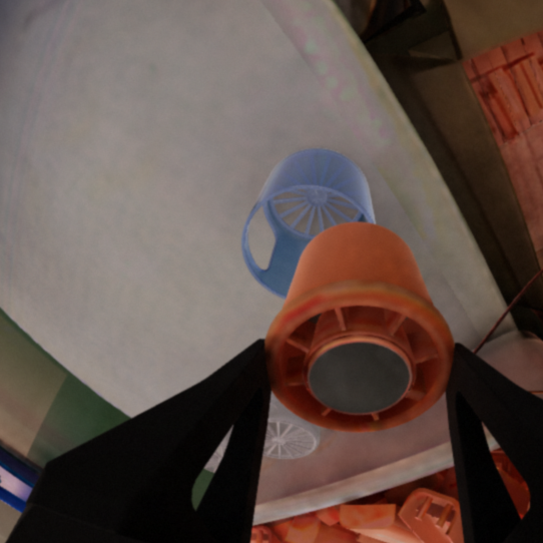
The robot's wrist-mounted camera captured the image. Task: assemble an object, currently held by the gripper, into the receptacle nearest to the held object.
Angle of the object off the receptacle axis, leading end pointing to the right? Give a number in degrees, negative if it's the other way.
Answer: 2
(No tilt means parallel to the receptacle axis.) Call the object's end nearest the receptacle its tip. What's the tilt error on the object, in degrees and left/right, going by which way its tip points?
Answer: 2° right
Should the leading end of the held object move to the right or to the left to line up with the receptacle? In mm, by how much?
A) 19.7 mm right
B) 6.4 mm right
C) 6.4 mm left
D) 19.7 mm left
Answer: D
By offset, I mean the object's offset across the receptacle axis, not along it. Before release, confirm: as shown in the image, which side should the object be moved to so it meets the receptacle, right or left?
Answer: Left
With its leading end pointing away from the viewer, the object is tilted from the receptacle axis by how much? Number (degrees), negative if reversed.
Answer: 6
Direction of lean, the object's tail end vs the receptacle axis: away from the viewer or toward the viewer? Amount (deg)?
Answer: 6° toward
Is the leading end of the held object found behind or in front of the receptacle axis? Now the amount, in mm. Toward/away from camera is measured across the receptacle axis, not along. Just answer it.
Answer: 9.8 mm behind
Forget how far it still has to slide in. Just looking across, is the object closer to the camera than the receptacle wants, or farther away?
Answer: farther away
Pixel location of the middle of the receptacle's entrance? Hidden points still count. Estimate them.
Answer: [309, 250]
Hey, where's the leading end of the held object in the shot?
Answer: [357, 277]
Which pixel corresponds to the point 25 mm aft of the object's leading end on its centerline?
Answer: [358, 313]
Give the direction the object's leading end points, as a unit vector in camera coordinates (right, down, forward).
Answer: [-0.02, -0.51, 0.86]
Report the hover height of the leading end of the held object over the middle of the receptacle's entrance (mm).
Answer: 4.4
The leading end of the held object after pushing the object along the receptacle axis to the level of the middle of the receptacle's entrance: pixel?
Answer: [356, 271]
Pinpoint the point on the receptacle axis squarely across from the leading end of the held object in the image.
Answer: [308, 255]
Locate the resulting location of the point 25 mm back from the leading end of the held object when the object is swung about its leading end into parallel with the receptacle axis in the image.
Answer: [359, 318]
